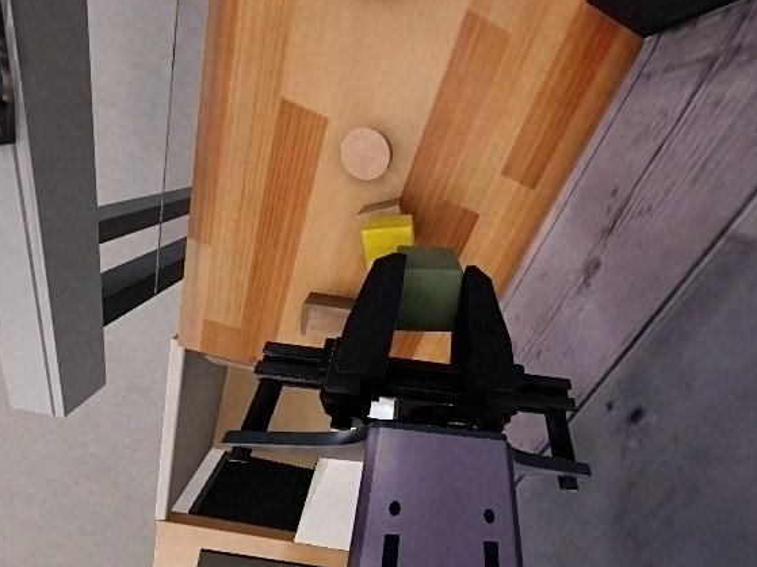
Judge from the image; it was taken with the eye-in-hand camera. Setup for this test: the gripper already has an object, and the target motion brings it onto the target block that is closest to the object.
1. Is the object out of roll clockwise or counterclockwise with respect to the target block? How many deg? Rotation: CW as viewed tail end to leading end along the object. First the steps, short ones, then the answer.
Across its leading end, its midline runs from (395, 272) to (452, 275)
Matched to the target block, that would run from (396, 276) to (452, 271)
So it's rolled about 8° clockwise
Answer: Clockwise, 8°
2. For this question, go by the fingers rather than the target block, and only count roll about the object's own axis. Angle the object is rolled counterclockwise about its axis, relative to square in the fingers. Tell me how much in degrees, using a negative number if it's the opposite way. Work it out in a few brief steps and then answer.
Across its leading end, its midline runs from (395, 272) to (452, 275)
Square in the fingers, that would run from (396, 269) to (451, 278)
So it's rolled about 7° counterclockwise
Answer: 7
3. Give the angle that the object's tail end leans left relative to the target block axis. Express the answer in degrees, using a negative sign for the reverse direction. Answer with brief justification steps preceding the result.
Leading end at (424, 273)
20 mm back along its center line: (425, 293)
If it were straight, that would be at (425, 294)
The difference has a component of 0.4 px left
At about 2.43 px/mm, that's 0.4 / 2.43 = 0.2 mm
Its tail end leans asin(0.2 / 20) = 1° that way, so its leading end points right
Answer: 1
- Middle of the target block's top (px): (389, 252)
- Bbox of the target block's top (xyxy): [360, 226, 416, 277]
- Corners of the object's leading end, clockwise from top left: (396, 244), (455, 246), (449, 301), (395, 299)
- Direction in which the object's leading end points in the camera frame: [-0.03, -0.42, 0.91]
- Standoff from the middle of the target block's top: 30.7 mm
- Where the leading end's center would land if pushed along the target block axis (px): (422, 251)
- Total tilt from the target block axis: 1°
